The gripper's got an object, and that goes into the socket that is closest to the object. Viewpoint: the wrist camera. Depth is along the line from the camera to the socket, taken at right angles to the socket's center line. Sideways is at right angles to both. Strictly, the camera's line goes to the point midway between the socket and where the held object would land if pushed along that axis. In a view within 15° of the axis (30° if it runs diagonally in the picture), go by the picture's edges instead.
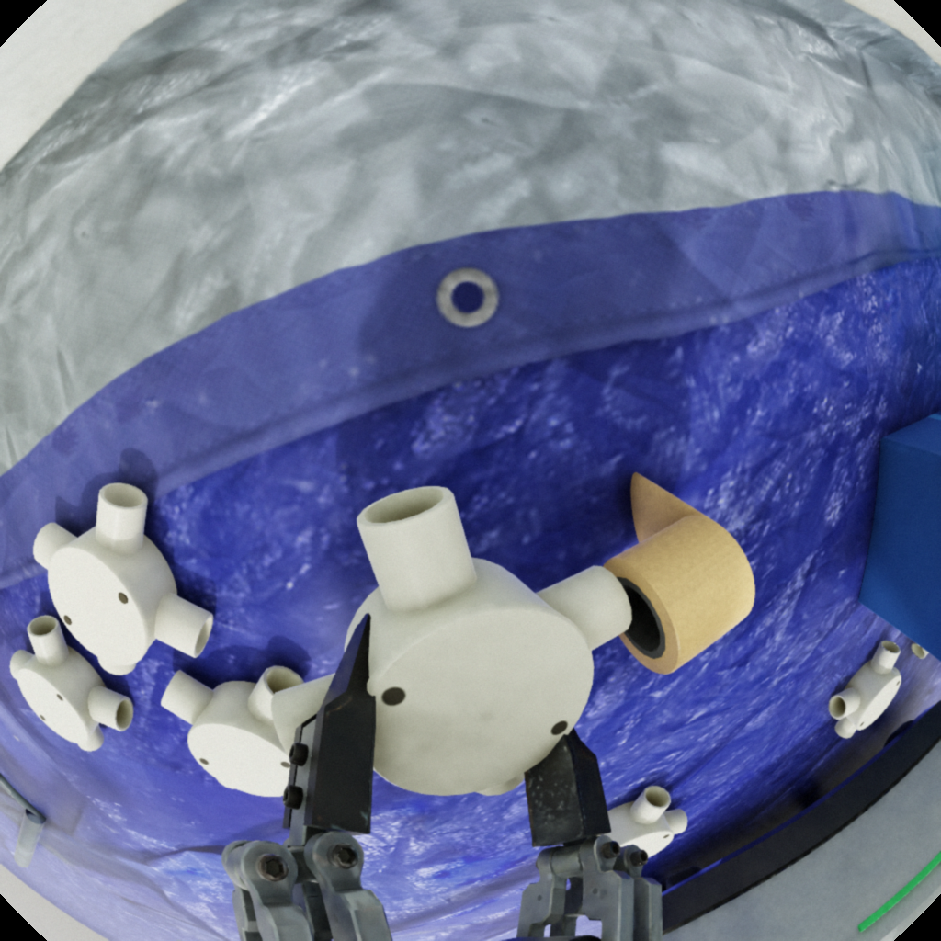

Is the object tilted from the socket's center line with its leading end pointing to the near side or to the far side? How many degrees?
far side, 4.5°

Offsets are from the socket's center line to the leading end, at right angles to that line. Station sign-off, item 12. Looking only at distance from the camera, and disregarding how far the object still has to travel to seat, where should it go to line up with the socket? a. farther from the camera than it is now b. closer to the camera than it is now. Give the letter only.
b

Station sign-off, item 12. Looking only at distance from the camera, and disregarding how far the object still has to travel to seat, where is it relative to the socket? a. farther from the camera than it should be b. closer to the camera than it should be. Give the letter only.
a

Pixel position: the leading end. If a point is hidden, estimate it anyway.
[609, 598]

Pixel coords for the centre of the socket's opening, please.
[636, 618]

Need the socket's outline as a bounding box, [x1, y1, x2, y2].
[614, 584, 659, 651]

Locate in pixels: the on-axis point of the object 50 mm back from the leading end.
[472, 664]

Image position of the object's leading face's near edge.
[624, 588]

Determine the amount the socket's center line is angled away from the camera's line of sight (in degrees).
66.0°

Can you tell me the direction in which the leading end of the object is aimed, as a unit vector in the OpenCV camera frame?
[0.91, -0.31, 0.28]

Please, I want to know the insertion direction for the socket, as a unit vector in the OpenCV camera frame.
[0.91, -0.35, 0.22]

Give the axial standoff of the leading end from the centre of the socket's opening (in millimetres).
4.2 mm

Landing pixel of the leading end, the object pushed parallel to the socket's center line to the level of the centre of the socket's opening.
[619, 592]

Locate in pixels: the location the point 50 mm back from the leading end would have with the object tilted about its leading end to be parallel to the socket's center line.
[472, 666]
